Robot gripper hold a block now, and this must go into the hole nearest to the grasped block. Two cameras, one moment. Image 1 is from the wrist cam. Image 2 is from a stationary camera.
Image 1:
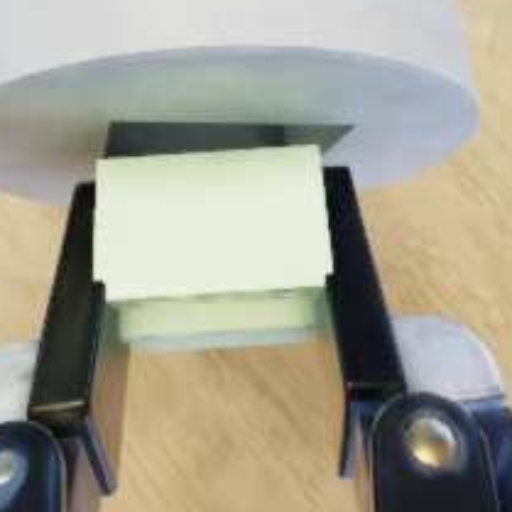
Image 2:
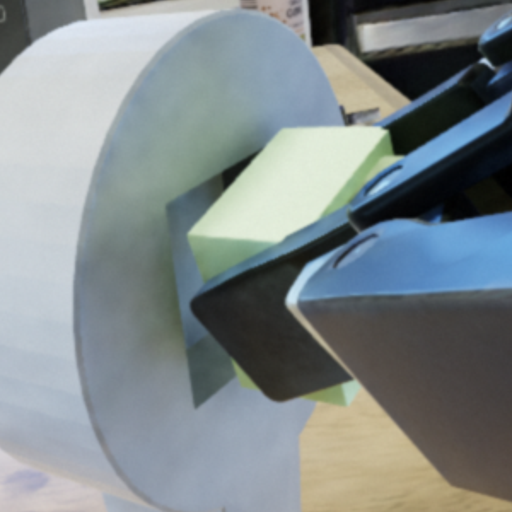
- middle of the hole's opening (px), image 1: (214, 158)
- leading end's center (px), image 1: (215, 182)
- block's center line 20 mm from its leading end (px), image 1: (220, 313)
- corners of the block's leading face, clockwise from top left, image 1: (96, 159), (319, 144), (307, 200), (133, 212)
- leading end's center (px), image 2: (261, 257)
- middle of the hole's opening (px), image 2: (241, 268)
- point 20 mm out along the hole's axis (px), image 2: (349, 282)
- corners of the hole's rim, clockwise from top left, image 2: (165, 204), (285, 135), (303, 321), (194, 410)
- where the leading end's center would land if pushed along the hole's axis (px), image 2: (236, 254)
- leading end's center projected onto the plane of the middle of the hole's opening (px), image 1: (213, 153)
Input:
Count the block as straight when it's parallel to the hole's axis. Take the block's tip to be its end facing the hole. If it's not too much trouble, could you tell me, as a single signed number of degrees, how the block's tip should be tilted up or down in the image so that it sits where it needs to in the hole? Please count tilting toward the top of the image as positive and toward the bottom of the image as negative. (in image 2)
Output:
+2°
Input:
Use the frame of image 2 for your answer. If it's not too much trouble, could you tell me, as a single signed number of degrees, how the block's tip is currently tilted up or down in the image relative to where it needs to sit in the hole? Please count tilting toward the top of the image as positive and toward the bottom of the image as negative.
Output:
-2°
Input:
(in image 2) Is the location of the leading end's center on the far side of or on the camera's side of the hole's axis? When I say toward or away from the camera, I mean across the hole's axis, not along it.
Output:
camera's side
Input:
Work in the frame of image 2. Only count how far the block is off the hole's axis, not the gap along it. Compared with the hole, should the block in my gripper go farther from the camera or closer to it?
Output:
It should go farther from the camera.
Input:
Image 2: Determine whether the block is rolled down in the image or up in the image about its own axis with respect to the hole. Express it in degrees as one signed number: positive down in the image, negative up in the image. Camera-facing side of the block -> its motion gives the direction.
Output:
14
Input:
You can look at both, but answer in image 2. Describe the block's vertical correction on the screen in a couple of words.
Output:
Move it down
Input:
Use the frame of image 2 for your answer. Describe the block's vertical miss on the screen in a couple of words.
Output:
Too far up
